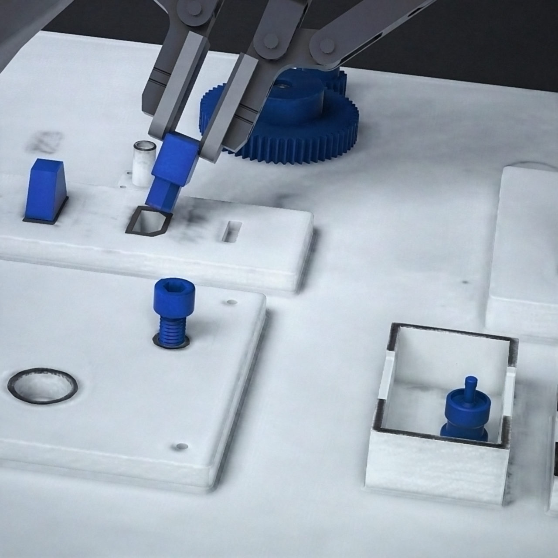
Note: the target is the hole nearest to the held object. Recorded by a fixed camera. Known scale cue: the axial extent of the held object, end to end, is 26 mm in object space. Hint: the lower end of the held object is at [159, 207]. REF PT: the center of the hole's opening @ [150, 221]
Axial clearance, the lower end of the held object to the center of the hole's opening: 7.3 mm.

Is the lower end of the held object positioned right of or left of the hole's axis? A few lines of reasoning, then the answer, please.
Leading end at [159, 207], hole at [150, 221]
Gap along the axis ≈ 7.3 mm
Pushed straight in, it lands at [158, 226]
Its miss has a component of 8.5 px right
Scale that way ≈ 2.89 px/mm
Offset = 8.5 / 2.89 = 2.9 mm
Final answer: Right
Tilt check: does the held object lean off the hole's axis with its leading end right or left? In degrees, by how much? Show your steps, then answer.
Leading end at [159, 207]
20 mm back along its center line: [180, 153]
If it were straight, that would be at [162, 154]
The difference has a component of 18.3 px right
At about 2.93 px/mm, that's 18.3 / 2.93 = 6.2 mm
Its top leans asin(6.2 / 20) = 18° that way, so its leading end points left
Final answer: Left, 18 degrees
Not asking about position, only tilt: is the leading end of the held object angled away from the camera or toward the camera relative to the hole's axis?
Toward
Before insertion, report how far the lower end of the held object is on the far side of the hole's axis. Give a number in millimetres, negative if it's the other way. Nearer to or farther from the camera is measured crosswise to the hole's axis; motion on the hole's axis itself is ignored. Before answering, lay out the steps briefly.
Leading end at [159, 207], hole at [150, 221]
Gap along the axis ≈ 7.3 mm
Pushed straight in, it lands at [158, 226]
Its miss has a component of 4.4 px toward the camera
Scale that way ≈ 1.28 px/mm
Offset = 4.4 / 1.28 = 3.4 mm
Final answer: -3.4
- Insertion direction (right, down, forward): [-0.07, 0.88, 0.46]
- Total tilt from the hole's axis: 26 degrees
